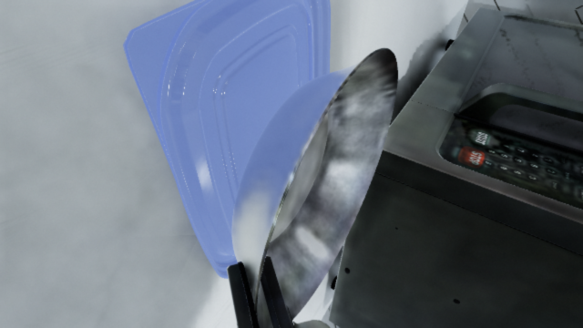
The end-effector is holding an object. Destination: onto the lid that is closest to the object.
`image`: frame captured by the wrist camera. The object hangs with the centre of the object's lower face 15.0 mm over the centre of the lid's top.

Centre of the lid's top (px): [274, 143]
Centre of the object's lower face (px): [290, 173]
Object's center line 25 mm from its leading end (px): [334, 193]
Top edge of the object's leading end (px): [326, 87]
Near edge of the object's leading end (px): [245, 158]
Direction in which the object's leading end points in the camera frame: [-0.85, -0.36, 0.38]
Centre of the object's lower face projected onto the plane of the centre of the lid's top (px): [265, 162]
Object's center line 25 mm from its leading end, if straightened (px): [334, 193]
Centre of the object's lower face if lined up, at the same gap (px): [298, 153]
